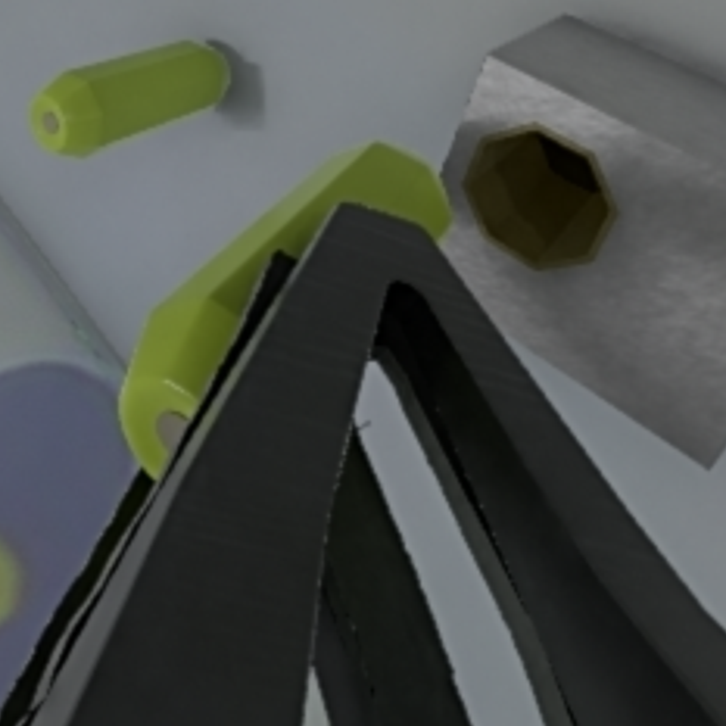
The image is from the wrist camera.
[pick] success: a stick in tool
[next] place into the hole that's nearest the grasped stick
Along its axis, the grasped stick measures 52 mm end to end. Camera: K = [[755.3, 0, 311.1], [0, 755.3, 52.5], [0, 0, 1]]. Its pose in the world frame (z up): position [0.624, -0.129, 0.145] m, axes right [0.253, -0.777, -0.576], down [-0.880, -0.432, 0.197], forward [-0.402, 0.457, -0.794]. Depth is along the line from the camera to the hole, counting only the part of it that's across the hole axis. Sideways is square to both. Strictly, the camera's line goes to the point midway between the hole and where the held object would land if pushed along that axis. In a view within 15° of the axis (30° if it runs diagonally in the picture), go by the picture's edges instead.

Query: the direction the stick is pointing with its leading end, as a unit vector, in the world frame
[0.03, 0.13, -0.99]
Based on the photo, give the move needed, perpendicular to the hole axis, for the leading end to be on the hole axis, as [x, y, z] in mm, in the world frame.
[1.0, -15.0, 0.0]
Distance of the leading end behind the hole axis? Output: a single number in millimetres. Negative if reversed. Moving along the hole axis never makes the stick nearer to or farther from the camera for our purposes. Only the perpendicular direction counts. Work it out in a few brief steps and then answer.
Leading end at (401, 187), hole at (535, 197)
Gap along the axis ≈ 15.5 mm
Pushed straight in, it lands at (447, 154)
Its miss has a component of 37.4 px away from the viewer
Scale that way ≈ 5.54 px/mm
Offset = 37.4 / 5.54 = 6.8 mm
So: 6.8
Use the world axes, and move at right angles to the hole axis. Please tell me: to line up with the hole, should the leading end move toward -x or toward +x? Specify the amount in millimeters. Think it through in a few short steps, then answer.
Move toward the bottom of the picture ≈ 13.5 mm, along [-0.39, -0.92, 0.00]
Move away from the viewer ≈ -6.7 mm, along [-0.92, 0.39, 0.00]
x: 13.5 × -0.39 + -6.7 × -0.92 = 0.9 mm
So: +x, 0.9 mm
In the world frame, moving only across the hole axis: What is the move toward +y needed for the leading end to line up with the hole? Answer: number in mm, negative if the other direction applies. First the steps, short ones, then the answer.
Move toward the bottom of the picture ≈ 13.5 mm, along [-0.39, -0.92, 0.00]
Move away from the viewer ≈ -6.7 mm, along [-0.92, 0.39, 0.00]
y: 13.5 × -0.92 + -6.7 × 0.39 = -15.0 mm
So: -15.0
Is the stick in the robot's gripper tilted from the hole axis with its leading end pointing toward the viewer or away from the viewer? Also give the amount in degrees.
away, 1 deg
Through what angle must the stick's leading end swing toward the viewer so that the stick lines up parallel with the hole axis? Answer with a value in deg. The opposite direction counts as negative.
1
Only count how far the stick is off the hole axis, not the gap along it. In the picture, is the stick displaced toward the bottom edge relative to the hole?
No
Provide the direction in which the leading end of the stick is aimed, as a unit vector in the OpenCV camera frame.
[0.48, -0.28, 0.83]
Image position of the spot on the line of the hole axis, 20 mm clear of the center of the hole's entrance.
(483, 251)
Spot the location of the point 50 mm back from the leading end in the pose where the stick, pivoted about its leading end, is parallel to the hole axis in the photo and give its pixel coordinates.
(140, 370)
